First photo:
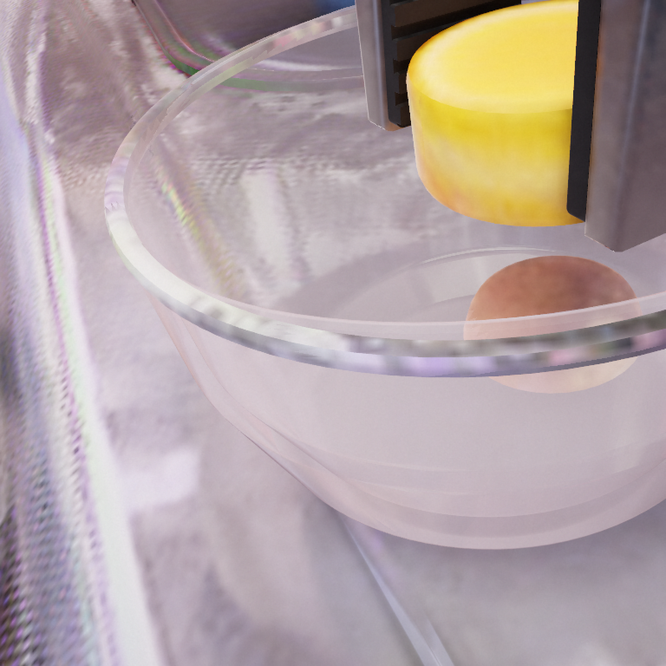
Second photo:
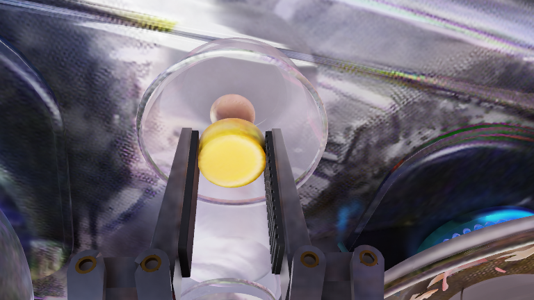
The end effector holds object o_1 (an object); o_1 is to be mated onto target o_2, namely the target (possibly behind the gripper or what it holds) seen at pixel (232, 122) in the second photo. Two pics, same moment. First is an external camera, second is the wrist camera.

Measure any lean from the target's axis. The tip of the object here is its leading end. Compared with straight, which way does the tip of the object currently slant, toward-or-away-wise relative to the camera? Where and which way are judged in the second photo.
Away from the camera
